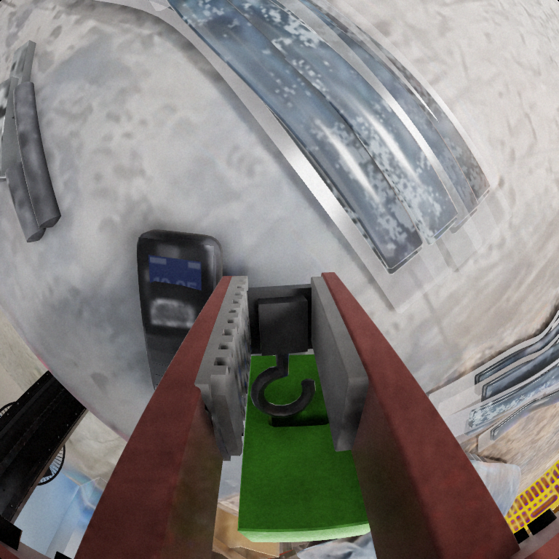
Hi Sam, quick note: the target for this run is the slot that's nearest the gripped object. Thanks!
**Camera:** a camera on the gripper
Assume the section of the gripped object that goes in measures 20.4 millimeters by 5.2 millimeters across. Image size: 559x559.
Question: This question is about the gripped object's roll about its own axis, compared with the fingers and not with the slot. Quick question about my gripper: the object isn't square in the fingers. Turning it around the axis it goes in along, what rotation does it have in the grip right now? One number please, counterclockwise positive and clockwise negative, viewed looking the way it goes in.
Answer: 6.0°
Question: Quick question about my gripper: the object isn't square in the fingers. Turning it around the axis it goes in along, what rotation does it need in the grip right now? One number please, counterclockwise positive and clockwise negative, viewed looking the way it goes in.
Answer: -6.0°
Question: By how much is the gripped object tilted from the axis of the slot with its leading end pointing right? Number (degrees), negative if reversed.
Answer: 1.5
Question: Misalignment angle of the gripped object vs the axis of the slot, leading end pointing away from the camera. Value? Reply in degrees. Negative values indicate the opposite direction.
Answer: -16.6
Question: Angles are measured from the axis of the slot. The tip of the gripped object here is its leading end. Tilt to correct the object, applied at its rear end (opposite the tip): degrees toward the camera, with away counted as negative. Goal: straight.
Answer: 16.6°
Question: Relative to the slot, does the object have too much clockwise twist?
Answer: No.
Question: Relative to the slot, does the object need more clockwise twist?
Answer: Yes.
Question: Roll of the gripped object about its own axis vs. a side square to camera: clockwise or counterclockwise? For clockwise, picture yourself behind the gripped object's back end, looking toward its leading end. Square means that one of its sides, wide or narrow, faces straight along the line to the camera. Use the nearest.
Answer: counterclockwise
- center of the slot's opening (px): (299, 418)
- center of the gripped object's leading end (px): (284, 416)
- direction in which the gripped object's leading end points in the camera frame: [0.03, 0.97, 0.23]
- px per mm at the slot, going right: 3.0
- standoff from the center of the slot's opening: 2 mm
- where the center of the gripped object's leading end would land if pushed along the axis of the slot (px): (284, 419)
